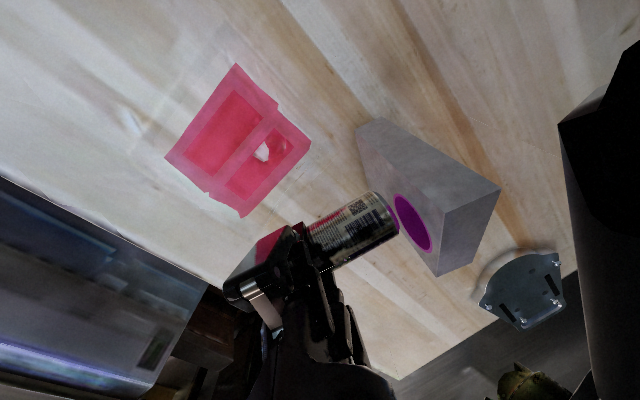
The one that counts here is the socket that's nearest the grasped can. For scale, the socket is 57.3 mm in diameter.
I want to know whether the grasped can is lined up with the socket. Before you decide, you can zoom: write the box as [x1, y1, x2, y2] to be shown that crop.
[240, 140, 460, 360]
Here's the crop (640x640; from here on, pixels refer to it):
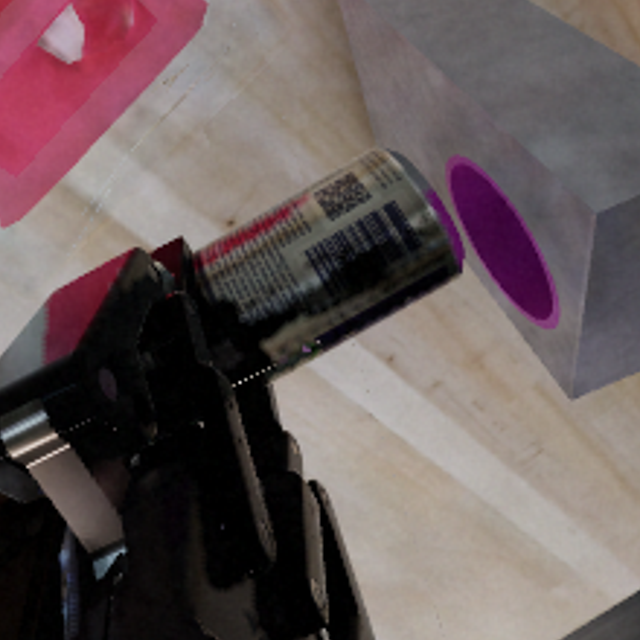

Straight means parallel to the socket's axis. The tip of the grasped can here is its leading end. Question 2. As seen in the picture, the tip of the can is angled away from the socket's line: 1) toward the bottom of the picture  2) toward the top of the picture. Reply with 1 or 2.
2

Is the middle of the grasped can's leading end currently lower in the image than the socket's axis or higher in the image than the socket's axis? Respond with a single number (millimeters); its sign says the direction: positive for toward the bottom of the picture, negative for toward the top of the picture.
-20

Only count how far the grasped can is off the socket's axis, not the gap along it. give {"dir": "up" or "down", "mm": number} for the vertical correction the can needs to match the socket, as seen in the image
{"dir": "down", "mm": 20}
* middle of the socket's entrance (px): (495, 239)
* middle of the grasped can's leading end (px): (426, 204)
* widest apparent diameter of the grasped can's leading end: 136 px
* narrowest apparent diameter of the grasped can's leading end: 29 px
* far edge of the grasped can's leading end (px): (416, 212)
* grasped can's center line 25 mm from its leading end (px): (363, 240)
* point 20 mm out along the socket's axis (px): (441, 264)
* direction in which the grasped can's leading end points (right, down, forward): [0.86, -0.50, -0.05]
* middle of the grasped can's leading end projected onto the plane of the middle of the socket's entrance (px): (466, 186)
